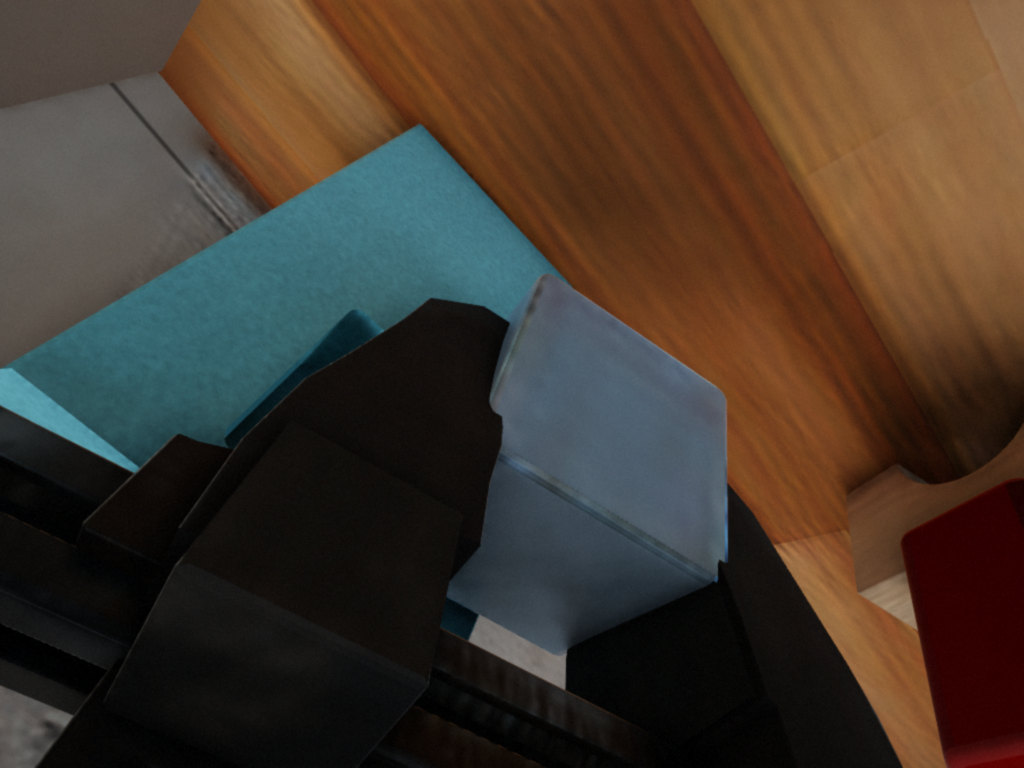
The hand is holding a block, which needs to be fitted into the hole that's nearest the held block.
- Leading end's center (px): [498, 516]
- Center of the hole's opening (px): [384, 440]
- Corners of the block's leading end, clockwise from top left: [444, 393], [597, 488], [563, 663], [363, 555]
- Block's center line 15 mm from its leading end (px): [555, 469]
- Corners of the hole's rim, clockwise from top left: [214, 437], [356, 304], [501, 442], [418, 604]
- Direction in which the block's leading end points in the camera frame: [-0.50, 0.54, 0.68]
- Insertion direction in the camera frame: [-0.65, 0.44, 0.62]
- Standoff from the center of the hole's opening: 4.4 mm
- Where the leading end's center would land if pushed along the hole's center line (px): [479, 525]
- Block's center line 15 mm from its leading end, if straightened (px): [572, 480]
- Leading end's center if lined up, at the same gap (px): [400, 427]
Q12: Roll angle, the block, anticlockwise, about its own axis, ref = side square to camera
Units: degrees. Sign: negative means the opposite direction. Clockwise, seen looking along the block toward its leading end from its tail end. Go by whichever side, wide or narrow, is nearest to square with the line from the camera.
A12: 27
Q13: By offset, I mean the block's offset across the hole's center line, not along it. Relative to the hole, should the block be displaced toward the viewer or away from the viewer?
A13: Toward the viewer
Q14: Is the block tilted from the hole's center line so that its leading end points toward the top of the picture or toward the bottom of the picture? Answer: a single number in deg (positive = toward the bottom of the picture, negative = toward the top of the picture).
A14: 9
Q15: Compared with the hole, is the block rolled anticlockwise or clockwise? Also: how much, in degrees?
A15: 6 degrees anticlockwise
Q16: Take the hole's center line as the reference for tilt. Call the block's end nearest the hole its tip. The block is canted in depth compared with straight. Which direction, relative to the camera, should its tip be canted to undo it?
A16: Toward the camera
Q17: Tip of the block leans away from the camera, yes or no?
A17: Yes
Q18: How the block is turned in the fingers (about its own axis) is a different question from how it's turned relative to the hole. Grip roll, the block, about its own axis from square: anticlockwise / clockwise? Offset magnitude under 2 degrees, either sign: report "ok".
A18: ok
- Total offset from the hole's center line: 19.1 mm
